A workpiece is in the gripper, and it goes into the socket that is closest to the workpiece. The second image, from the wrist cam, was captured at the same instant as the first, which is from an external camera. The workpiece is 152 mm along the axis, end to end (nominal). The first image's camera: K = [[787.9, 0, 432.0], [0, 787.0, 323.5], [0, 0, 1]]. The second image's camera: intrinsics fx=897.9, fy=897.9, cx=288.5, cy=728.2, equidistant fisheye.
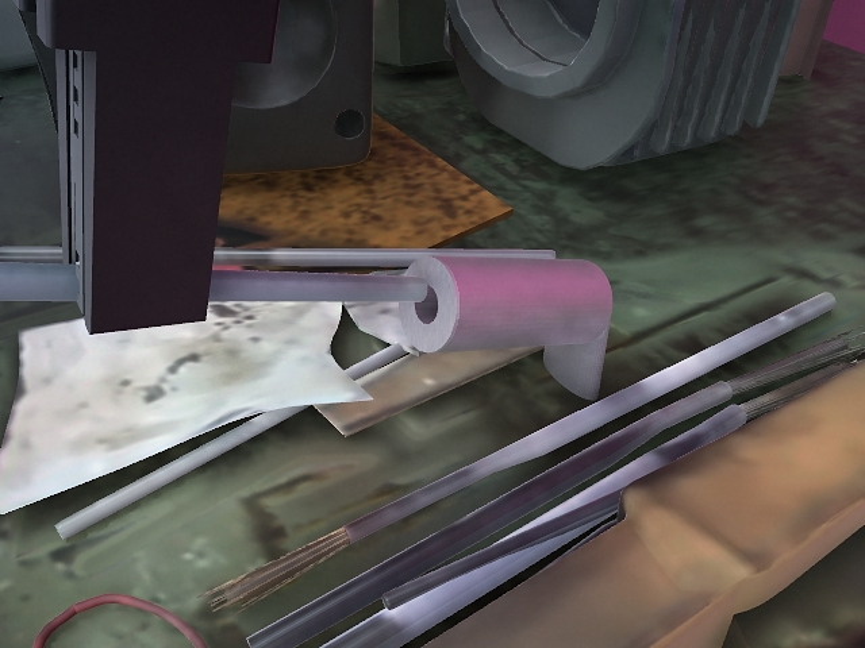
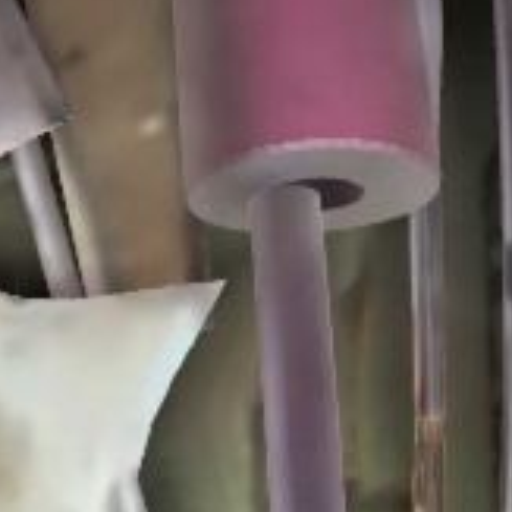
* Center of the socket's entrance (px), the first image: (426, 304)
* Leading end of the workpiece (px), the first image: (419, 289)
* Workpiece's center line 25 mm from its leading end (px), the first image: (298, 287)
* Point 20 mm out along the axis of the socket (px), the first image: (331, 306)
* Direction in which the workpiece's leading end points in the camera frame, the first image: [0.79, -0.02, 0.61]
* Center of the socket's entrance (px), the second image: (313, 195)
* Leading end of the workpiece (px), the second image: (284, 197)
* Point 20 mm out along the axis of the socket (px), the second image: (336, 466)
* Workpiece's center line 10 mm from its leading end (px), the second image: (296, 333)
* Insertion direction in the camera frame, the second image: [-0.08, -0.97, -0.24]
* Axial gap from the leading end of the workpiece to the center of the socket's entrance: 0.8 mm
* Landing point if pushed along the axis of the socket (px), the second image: (283, 187)
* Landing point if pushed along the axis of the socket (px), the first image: (423, 289)

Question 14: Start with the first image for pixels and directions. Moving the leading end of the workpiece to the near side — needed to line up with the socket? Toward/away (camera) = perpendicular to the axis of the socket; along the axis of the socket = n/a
Yes

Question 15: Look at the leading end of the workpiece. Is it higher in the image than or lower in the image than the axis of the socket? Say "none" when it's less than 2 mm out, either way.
Higher

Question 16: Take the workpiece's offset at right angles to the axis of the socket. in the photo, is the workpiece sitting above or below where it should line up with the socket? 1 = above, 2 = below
1

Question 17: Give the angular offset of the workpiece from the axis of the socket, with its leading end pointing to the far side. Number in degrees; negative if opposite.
1

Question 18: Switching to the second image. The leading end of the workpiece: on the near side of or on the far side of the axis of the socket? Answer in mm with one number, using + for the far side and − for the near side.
-2.1

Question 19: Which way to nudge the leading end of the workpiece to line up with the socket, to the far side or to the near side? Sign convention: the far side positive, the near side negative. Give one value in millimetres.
2.1

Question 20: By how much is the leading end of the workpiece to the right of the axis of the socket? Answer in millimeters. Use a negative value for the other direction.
-2.0

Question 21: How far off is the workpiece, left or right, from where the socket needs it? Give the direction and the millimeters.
2.0 mm left
